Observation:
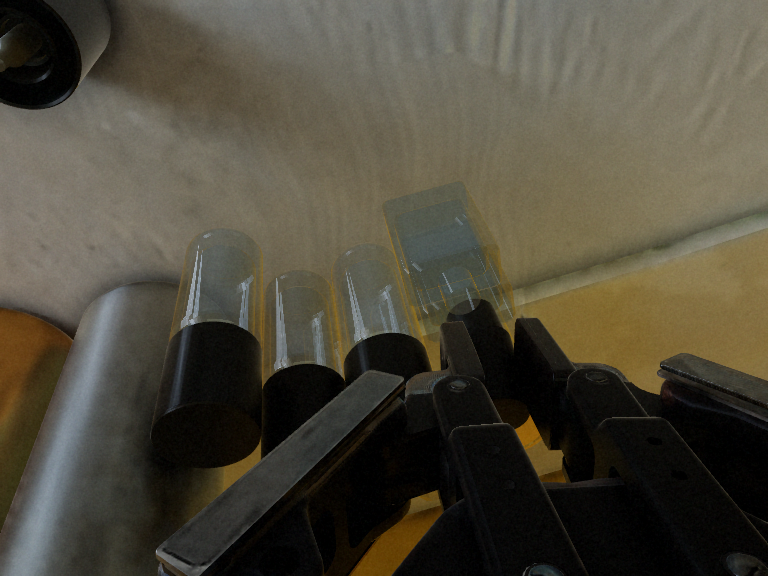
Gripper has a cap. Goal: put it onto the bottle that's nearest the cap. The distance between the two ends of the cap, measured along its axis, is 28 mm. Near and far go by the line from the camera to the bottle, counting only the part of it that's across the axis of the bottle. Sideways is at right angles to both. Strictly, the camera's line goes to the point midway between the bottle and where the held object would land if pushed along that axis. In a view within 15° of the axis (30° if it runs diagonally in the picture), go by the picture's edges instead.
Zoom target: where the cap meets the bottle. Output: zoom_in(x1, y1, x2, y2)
zoom_in(370, 230, 580, 440)
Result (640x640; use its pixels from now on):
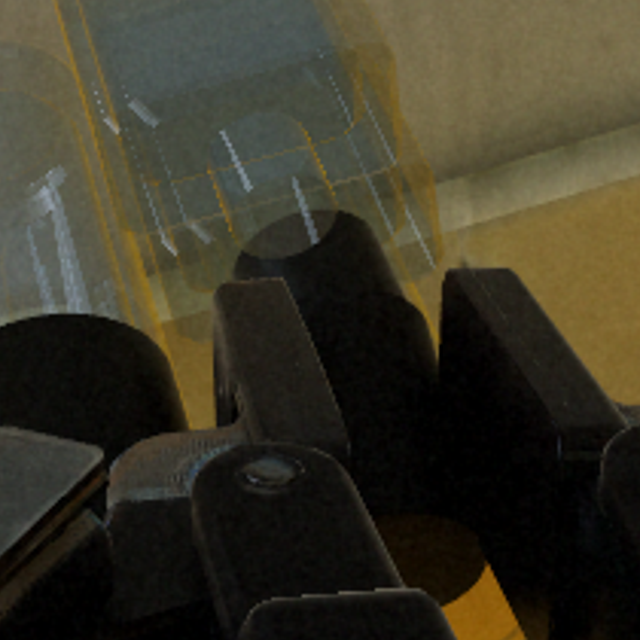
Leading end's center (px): [339, 348]
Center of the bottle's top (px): [283, 217]
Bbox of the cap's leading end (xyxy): [249, 287, 429, 405]
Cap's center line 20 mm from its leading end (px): [373, 506]
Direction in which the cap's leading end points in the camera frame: [-0.05, -0.70, 0.72]
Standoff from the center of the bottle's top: 18 mm
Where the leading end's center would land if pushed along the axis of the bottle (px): [292, 234]
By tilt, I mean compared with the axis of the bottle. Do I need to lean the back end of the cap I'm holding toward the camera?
Yes.
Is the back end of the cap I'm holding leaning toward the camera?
No.
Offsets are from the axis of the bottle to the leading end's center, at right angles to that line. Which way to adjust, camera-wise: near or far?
Near.
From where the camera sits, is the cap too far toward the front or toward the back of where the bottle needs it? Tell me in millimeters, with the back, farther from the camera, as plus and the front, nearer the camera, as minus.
+3 mm
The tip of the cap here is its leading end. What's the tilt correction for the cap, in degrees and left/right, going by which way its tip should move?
7.6° left
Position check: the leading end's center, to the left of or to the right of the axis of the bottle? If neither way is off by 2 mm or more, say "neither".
neither
